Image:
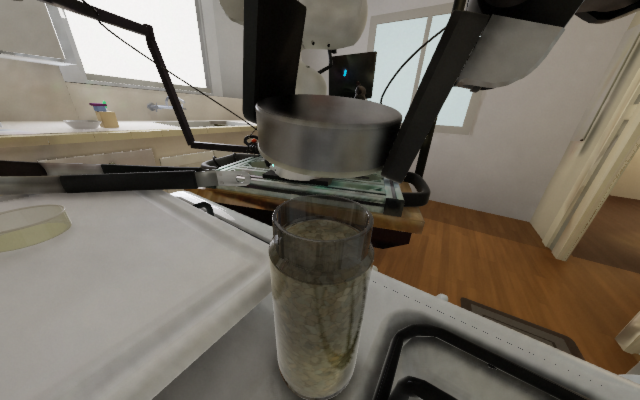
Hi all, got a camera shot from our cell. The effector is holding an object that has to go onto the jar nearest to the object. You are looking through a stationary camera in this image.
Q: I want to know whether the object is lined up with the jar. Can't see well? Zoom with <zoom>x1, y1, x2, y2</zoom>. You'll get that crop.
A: <zoom>230, 80, 430, 280</zoom>
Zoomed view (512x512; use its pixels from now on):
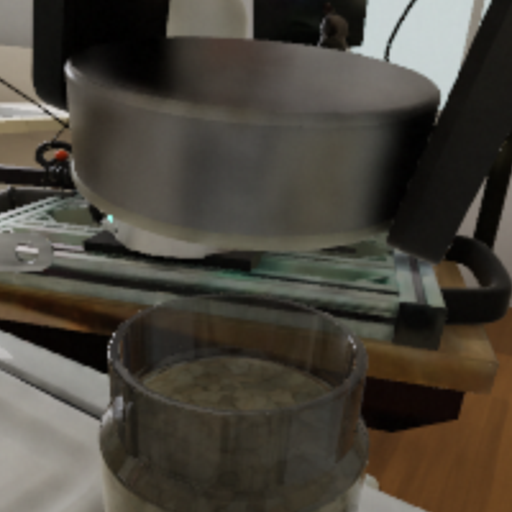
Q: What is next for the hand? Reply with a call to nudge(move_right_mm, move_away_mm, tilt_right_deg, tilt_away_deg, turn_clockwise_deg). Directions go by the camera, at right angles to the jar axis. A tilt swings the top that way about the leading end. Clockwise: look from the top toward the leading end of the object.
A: nudge(0.1, -2.4, -2, 10, 0)
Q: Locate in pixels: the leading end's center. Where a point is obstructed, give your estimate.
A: (244,173)
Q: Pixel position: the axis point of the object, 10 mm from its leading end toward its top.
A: (251,96)
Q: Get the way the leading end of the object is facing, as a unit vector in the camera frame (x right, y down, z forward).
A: [-0.07, 0.82, 0.57]
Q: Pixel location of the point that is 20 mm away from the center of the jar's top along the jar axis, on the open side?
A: (243,210)
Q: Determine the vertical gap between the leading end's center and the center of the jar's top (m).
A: 0.025
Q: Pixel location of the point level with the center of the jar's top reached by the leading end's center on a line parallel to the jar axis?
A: (237,334)
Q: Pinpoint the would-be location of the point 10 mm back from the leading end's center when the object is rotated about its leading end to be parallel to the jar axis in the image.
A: (248,94)
